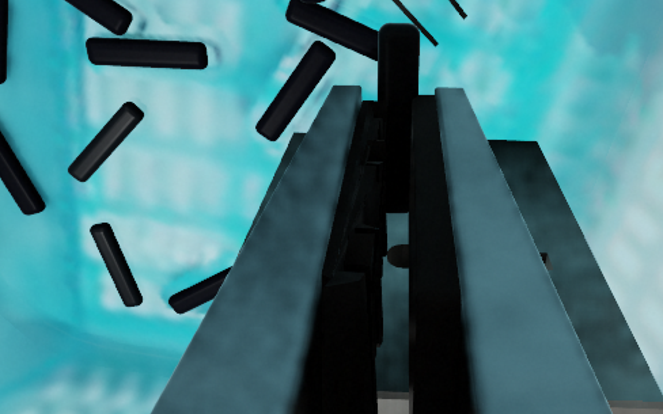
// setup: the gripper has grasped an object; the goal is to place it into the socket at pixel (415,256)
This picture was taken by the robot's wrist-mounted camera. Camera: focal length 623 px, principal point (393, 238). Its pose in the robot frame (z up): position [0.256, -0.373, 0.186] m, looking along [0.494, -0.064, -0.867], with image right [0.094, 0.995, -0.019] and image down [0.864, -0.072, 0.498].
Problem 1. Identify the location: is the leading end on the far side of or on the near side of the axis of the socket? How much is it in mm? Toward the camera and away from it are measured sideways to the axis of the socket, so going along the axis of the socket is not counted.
7 mm to the near side

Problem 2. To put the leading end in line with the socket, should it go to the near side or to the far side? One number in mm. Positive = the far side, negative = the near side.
7
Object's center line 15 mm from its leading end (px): (397, 110)
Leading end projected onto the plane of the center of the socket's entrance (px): (393, 279)

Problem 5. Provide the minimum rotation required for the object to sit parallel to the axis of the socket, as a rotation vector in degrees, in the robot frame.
[0, 0, -1]

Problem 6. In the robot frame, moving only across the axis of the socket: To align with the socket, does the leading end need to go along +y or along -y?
+y

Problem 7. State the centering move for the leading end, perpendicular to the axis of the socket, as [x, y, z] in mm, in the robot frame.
[0.4, 3.4, -7.1]
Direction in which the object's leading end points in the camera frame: [-0.02, 0.86, 0.50]

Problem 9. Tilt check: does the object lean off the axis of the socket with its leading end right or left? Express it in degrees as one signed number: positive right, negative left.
1
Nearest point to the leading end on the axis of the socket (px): (418, 190)
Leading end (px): (395, 211)
